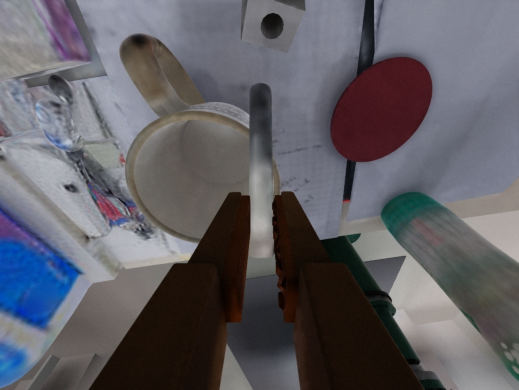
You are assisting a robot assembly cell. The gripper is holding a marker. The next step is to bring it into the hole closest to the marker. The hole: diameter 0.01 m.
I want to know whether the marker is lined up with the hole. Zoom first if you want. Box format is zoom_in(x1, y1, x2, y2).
zoom_in(90, 0, 320, 230)
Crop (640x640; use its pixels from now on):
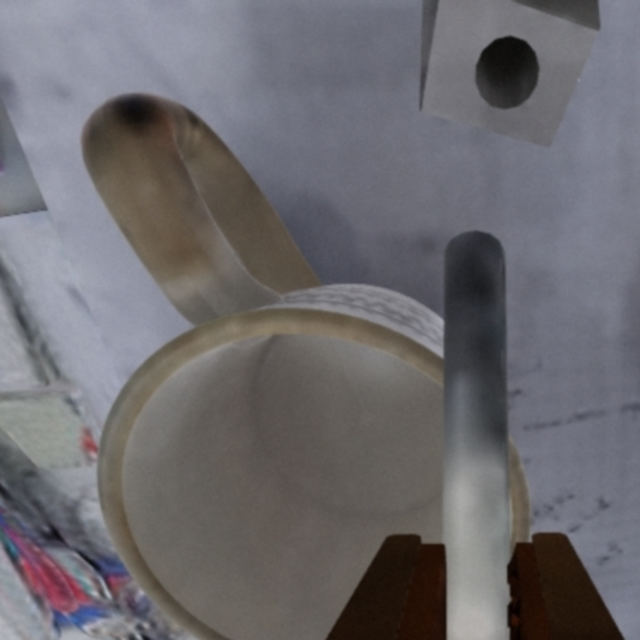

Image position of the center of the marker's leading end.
(474, 251)

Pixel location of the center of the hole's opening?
(507, 74)

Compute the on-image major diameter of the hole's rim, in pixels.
74 px

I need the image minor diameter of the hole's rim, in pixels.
63 px

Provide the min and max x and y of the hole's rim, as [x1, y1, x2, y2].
[475, 35, 538, 109]

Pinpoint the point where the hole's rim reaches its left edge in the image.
(474, 77)

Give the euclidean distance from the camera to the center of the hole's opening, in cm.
10.7 cm

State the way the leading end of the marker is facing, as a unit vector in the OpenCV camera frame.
[0.00, -0.99, 0.16]

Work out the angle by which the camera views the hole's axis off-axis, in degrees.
34 degrees

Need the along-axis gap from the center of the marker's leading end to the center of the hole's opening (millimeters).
30.0 mm

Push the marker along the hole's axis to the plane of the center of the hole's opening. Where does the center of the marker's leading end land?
(473, 94)

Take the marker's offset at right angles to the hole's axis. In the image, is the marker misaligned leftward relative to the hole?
Yes

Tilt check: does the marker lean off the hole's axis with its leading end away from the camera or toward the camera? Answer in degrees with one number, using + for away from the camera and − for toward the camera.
-4

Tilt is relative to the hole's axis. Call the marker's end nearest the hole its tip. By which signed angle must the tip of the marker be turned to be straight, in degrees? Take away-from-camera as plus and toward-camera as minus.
+4°

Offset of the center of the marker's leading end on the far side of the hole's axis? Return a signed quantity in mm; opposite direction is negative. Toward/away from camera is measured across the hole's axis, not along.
+2.5

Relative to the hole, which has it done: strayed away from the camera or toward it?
away

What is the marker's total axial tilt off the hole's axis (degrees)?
4 degrees
